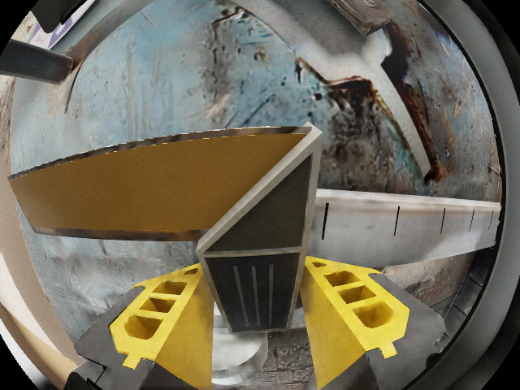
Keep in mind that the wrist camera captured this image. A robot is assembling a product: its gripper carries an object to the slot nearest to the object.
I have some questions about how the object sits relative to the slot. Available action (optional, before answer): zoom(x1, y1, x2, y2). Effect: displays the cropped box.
zoom(130, 60, 420, 350)
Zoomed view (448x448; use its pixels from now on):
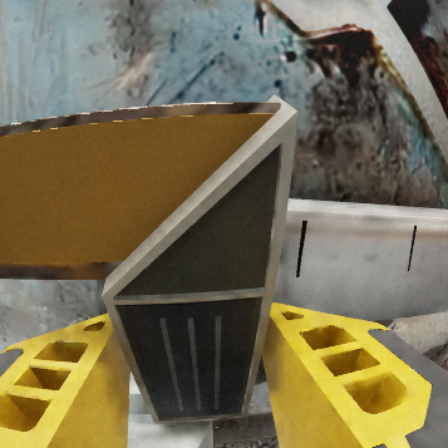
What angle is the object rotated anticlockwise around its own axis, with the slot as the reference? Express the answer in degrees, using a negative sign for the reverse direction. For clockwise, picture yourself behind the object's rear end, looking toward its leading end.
2.5
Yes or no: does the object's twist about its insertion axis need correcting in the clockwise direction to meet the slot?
Yes
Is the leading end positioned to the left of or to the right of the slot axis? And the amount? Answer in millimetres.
right, 30 mm
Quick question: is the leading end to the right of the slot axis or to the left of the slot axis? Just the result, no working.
right
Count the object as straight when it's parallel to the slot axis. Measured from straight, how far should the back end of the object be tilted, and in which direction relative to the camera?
8.1°, away from the camera
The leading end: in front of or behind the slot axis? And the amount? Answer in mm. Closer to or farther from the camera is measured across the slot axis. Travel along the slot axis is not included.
in front, 10 mm
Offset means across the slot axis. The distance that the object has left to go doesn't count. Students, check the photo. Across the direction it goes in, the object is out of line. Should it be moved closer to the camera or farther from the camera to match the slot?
Farther
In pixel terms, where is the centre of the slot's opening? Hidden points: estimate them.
[131, 408]
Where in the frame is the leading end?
[199, 407]
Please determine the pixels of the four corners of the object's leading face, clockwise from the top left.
[154, 395], [242, 389], [246, 416], [154, 422]
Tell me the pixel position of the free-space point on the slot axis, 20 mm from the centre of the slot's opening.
[122, 385]
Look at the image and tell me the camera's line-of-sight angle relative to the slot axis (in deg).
32.6°
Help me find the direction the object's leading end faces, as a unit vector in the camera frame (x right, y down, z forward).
[0.03, 0.85, 0.53]
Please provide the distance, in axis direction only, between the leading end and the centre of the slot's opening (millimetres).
3 mm
